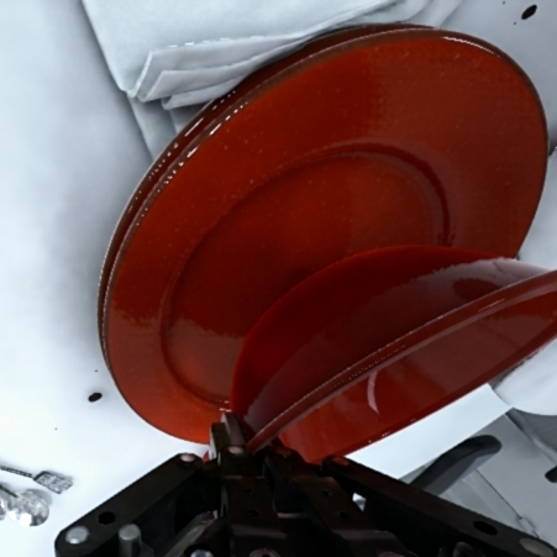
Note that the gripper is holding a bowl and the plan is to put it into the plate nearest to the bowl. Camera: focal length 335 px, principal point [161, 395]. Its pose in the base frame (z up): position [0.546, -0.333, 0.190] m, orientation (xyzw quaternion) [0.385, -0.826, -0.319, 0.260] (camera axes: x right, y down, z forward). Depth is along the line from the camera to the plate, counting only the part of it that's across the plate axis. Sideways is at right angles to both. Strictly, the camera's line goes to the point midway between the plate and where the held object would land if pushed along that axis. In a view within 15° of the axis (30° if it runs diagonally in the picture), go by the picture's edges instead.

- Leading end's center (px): [315, 324]
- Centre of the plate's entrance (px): [311, 328]
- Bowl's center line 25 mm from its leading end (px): [341, 357]
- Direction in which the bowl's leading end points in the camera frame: [-0.33, -0.81, 0.48]
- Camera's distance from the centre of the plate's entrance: 24.0 cm
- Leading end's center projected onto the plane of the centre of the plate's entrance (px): [303, 310]
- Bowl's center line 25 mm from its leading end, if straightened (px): [339, 352]
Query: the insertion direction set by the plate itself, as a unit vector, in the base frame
[0.00, 0.00, -1.00]
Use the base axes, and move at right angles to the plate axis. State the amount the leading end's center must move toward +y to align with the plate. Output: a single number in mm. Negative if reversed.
0
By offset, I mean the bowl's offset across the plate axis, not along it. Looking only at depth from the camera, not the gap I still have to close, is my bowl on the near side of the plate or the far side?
It's on the near side.
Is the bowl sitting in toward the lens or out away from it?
in
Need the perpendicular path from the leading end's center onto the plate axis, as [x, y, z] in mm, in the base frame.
[-18.3, 0.4, 0.0]
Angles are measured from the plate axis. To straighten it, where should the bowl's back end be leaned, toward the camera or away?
It should be leaned toward the camera.
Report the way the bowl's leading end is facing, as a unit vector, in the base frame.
[0.25, 0.02, -0.97]
